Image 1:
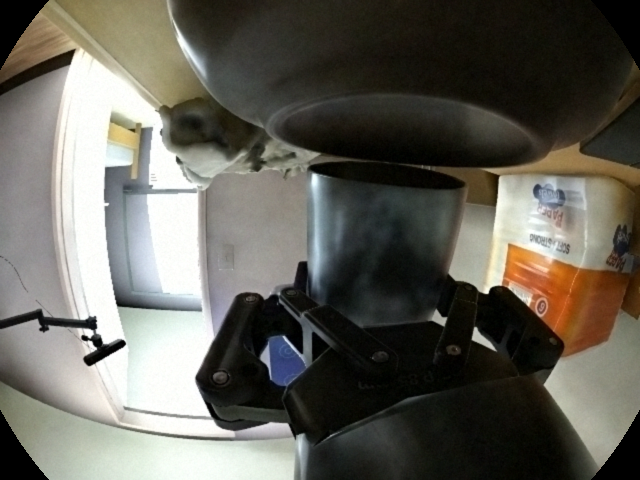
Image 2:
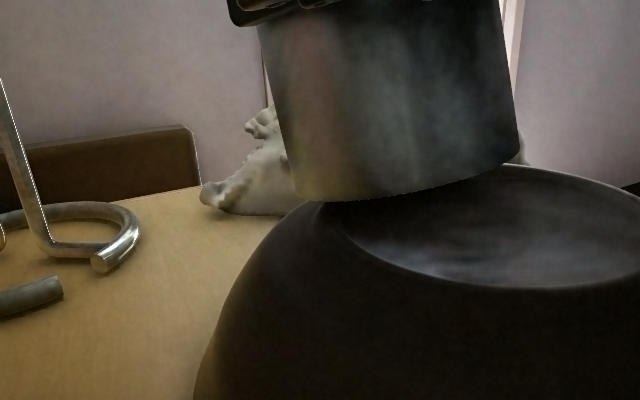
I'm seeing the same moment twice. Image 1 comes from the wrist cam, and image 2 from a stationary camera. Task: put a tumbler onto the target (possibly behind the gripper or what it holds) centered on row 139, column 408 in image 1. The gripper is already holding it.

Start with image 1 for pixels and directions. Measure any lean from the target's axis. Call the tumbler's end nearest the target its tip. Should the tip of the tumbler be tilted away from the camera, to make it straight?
Yes
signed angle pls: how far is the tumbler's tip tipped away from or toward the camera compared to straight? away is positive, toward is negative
-13°
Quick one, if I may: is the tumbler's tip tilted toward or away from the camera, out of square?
Toward
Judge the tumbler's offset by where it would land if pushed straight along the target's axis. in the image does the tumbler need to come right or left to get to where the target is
right
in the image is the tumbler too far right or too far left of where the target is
too far left
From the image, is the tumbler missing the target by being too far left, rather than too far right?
Yes
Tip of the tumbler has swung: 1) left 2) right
2
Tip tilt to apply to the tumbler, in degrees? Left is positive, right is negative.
+2°
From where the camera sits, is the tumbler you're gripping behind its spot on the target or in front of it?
Behind
